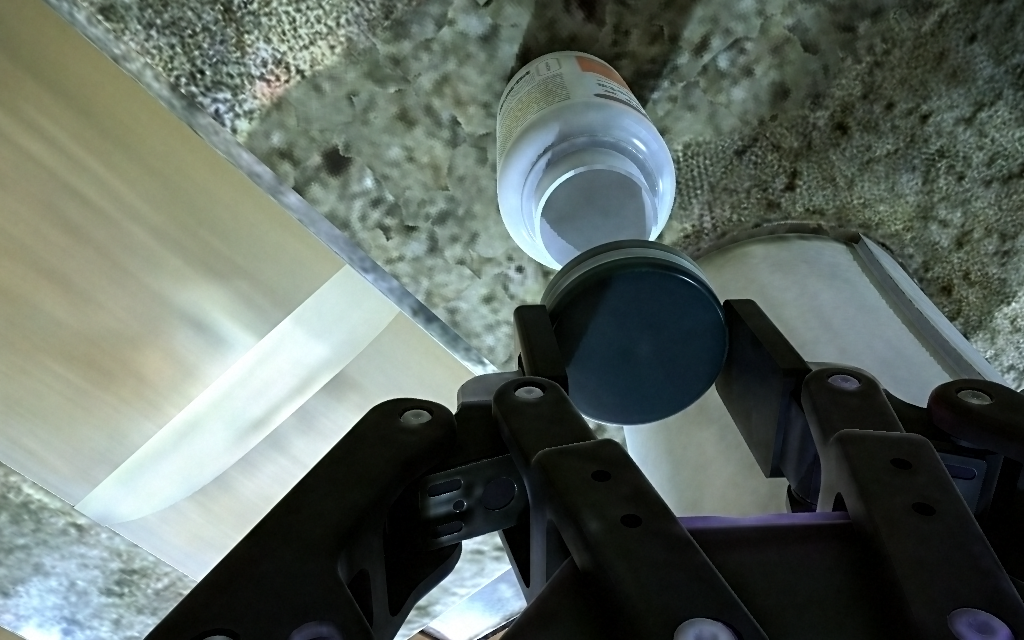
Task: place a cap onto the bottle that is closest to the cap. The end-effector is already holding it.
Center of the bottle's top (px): (596, 224)
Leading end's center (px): (625, 321)
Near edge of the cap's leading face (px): (601, 242)
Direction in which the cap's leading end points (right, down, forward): [-0.02, -0.48, 0.88]
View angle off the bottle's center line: 23 degrees
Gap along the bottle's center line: 34.3 mm
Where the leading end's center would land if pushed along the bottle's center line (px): (606, 257)

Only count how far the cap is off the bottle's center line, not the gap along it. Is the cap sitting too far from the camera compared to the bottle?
Yes

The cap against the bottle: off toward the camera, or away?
away

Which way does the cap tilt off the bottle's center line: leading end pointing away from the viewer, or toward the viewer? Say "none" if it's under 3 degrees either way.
none
